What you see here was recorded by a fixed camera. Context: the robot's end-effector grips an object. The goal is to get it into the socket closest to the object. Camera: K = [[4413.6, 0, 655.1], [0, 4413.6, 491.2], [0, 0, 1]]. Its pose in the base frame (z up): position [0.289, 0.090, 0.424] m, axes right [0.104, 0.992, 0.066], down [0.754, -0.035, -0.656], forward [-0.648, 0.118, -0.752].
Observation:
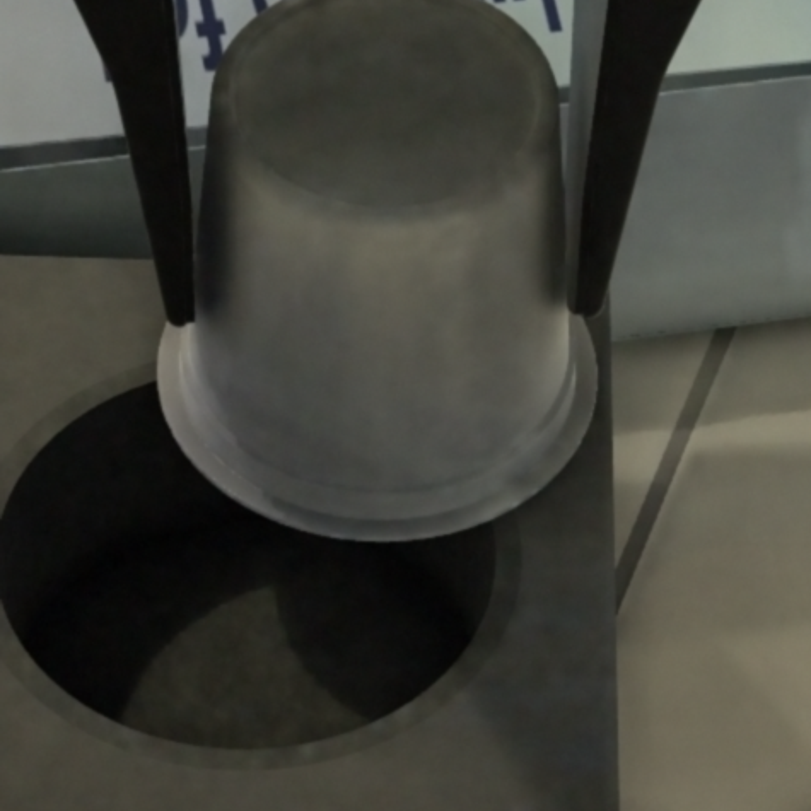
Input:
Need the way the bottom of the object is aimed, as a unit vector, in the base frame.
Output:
[-0.02, 0.00, -1.00]
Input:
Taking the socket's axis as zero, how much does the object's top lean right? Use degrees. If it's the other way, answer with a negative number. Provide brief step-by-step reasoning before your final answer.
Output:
Bottom at [378, 372]
30 mm back along its center line: [383, 195]
If it were straight, that would be at [383, 192]
The difference has a component of 0.6 px right
At about 8.94 px/mm, that's 0.6 / 8.94 = 0.1 mm
Its top leans asin(0.1 / 30) = 0° that way
Answer: 0
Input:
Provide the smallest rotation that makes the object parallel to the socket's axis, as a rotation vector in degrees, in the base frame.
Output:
[0, -1, 0]
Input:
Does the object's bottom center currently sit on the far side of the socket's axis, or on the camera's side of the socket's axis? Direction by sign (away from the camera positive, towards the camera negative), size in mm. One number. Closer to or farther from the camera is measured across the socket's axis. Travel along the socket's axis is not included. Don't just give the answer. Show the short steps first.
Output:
Bottom at [378, 372], socket at [246, 551]
Gap along the axis ≈ 0.6 mm
Pushed straight in, it lands at [377, 376]
Its miss has a component of 176.8 px away from the camera
Scale that way ≈ 6.52 px/mm
Offset = 176.8 / 6.52 = 27.1 mm
Answer: +27.1
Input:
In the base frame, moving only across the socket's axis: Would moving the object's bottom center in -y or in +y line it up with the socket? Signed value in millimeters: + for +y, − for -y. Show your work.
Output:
Move right ≈ -14.8 mm, along [0.06, 1.00, 0.00]
Move away from the camera ≈ -27.1 mm, along [-1.00, 0.06, 0.00]
y: -14.8 × 1.0 + -27.1 × 0.06 = -16.4 mm
Answer: -16.4
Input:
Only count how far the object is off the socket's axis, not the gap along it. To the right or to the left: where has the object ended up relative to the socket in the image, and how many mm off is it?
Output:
To the right, 14.8 mm
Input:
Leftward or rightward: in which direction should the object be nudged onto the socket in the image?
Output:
Leftward
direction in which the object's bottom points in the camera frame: [-0.07, 0.64, 0.76]
